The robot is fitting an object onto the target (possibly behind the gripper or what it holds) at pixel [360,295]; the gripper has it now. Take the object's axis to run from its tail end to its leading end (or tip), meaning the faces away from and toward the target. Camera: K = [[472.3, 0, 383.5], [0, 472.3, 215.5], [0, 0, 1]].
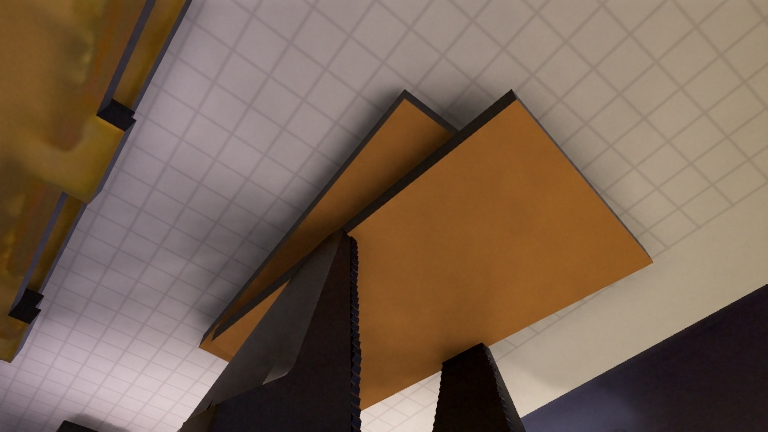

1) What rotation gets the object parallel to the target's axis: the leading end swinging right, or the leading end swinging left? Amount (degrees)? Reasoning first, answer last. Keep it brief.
Leading end at [405, 290]
10 mm back along its center line: [405, 342]
If it were straight, that would be at [405, 342]
The difference has a component of 0.5 px right
At about 7.21 px/mm, that's 0.5 / 7.21 = 0.1 mm
Its tail end leans asin(0.1 / 10) = 1° that way, so its leading end points left
=> right, 1°
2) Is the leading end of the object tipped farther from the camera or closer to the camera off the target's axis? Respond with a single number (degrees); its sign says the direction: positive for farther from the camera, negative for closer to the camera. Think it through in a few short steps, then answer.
If it were straight, the object would be seen about 45° from end-on
It's seen about 45° from end-on
Its tail end leans 45 - 45 = 0°
=> 0
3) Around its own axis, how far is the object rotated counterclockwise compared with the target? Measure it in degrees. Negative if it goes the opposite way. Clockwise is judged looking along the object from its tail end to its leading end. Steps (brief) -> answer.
Across its leading end, its midline runs from [277, 369] to [587, 176]
Matched to the target, that would run from [297, 380] to [567, 154]
So it's rolled about 8° clockwise
=> -8
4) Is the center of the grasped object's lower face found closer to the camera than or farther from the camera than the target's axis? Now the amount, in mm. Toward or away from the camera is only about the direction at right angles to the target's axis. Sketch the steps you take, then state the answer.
Leading end at [405, 290], target at [360, 295]
Gap along the axis ≈ 1.1 mm
Pushed straight on, it lands at [405, 285]
Its miss has a component of 12.9 px closer to the camera
Scale that way ≈ 4.45 px/mm
Offset = 12.9 / 4.45 = 2.9 mm
=> closer, 2.9 mm
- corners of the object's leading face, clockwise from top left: [203, 325], [516, 86], [643, 249], [340, 408]
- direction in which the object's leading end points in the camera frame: [0.02, -0.59, 0.80]
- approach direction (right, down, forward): [0.03, -0.59, 0.80]
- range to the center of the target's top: 7.7 cm
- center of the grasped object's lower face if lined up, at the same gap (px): [359, 300]
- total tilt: 0°
